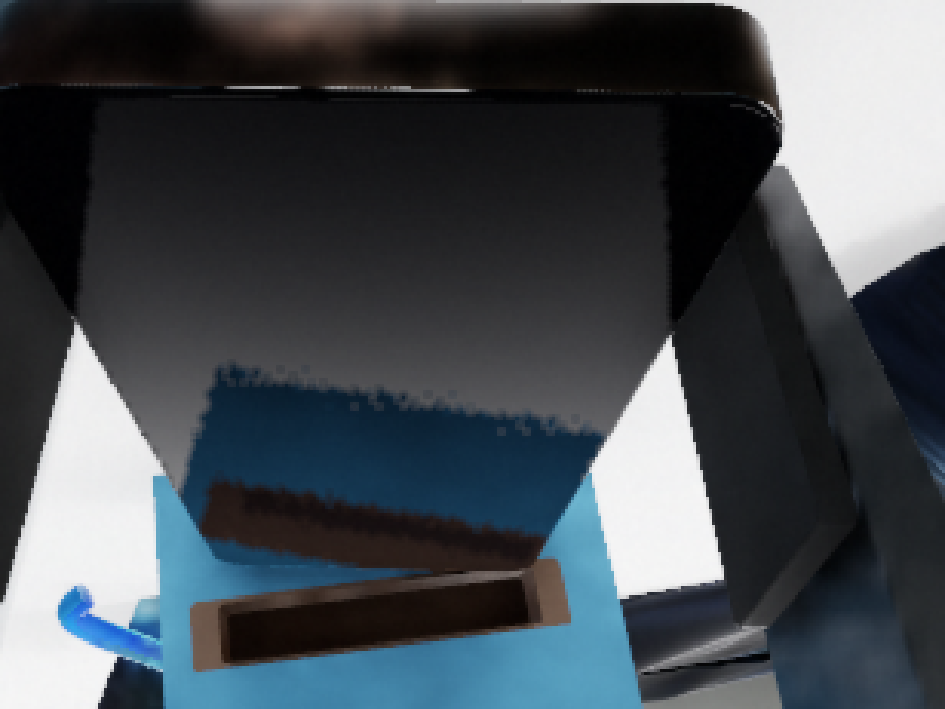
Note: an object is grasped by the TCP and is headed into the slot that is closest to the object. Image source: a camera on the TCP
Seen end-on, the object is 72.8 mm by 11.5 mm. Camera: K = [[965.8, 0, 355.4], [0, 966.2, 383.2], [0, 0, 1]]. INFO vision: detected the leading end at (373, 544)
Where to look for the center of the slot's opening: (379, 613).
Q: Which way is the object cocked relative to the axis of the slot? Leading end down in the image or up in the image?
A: Down

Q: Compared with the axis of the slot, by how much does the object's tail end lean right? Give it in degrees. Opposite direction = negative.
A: 0

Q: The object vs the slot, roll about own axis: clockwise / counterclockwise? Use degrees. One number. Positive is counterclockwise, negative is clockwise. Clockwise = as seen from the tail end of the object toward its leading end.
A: -9

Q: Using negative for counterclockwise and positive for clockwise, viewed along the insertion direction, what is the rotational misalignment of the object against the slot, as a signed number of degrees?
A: +9°

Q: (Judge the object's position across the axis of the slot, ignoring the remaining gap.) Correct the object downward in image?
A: Yes

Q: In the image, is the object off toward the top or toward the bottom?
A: Top
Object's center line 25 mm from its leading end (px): (373, 513)
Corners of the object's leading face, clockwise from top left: (233, 517), (514, 524), (516, 572), (229, 565)
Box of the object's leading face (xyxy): [229, 517, 516, 572]
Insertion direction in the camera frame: [0.01, 0.36, 0.93]
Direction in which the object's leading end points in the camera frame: [0.02, 0.42, 0.91]

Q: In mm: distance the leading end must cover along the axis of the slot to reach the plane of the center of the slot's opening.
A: Can't tell exactly from nearly end-on: about 0 to 19 mm. A side view would settle it.
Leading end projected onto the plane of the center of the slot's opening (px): (373, 548)
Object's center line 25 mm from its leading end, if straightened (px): (374, 520)
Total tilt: 4 degrees
